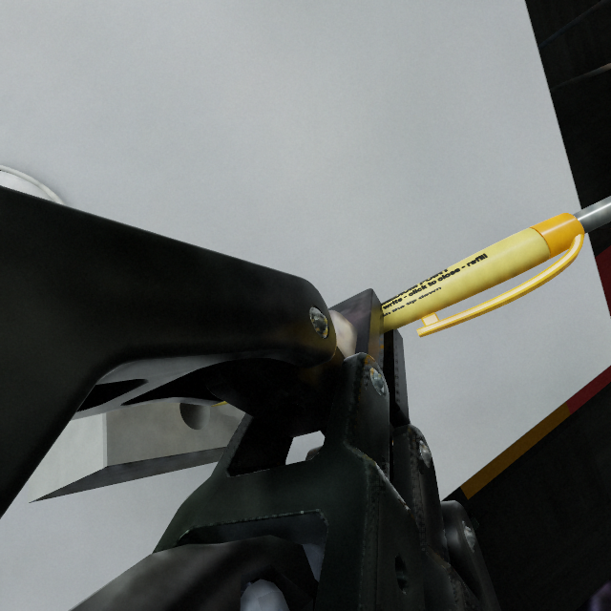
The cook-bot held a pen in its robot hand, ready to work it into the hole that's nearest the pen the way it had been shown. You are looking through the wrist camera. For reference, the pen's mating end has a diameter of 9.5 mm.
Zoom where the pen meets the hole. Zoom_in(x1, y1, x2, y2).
zoom_in(140, 360, 240, 460)
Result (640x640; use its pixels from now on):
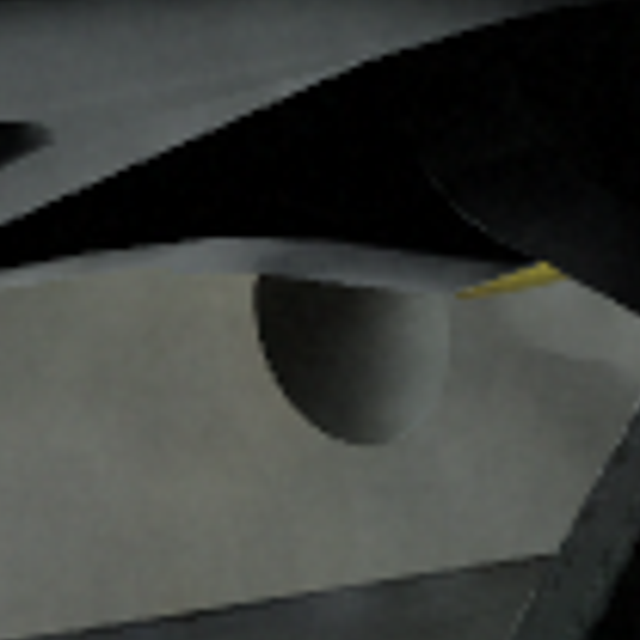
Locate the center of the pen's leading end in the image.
x=461, y=267
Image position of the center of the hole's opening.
x=356, y=318
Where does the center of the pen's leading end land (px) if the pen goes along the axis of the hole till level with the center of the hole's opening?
x=402, y=295
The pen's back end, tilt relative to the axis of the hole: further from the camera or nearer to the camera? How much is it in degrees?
1° nearer
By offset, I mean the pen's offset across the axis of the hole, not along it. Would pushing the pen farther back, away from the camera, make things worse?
Yes
